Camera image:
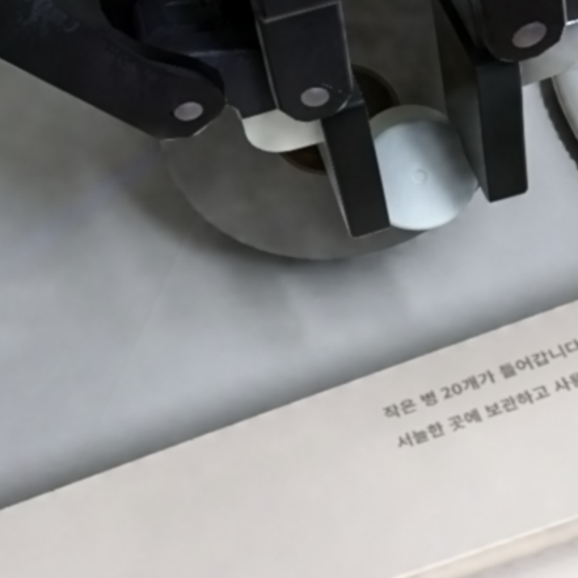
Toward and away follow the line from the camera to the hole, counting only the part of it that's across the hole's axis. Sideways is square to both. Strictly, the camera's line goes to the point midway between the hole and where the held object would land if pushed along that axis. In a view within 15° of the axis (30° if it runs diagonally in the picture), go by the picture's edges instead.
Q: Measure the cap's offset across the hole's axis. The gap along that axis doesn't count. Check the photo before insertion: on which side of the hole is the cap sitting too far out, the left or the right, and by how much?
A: The right, 10.8 mm

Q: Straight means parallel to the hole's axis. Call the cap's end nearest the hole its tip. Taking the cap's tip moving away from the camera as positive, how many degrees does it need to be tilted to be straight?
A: -14°

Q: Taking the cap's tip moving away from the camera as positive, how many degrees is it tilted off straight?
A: 14°

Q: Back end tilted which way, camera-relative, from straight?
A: Toward the camera.
